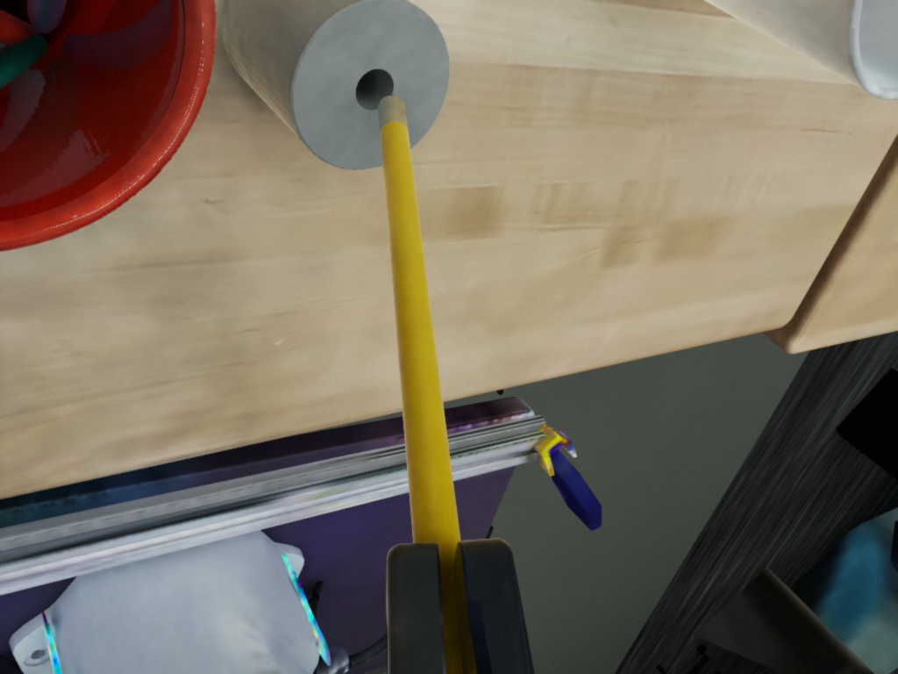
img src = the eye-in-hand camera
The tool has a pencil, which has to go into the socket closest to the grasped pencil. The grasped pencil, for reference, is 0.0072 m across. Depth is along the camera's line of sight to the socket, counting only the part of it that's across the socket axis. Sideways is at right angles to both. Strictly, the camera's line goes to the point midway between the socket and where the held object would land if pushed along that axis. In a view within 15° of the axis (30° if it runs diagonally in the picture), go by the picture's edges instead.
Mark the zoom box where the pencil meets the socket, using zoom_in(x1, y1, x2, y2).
zoom_in(330, 30, 500, 200)
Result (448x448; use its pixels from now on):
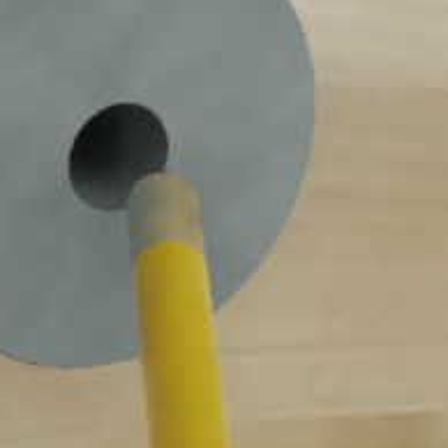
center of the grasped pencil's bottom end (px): (161, 195)
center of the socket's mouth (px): (118, 157)
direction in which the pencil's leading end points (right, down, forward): [-0.10, -0.70, 0.70]
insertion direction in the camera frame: [-0.52, -0.58, 0.63]
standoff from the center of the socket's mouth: 13.2 mm
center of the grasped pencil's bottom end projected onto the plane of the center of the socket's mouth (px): (101, 144)
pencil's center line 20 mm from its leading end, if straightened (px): (261, 280)
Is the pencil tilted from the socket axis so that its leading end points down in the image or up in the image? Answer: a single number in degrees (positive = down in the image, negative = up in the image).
-20
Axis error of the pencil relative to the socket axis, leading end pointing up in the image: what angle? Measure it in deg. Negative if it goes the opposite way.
20
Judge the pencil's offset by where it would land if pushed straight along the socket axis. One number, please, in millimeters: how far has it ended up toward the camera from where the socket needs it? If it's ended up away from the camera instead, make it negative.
+2.7 mm
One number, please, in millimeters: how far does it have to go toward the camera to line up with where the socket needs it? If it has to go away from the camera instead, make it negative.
-2.7 mm
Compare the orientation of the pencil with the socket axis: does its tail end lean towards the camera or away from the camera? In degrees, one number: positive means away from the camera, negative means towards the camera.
-16
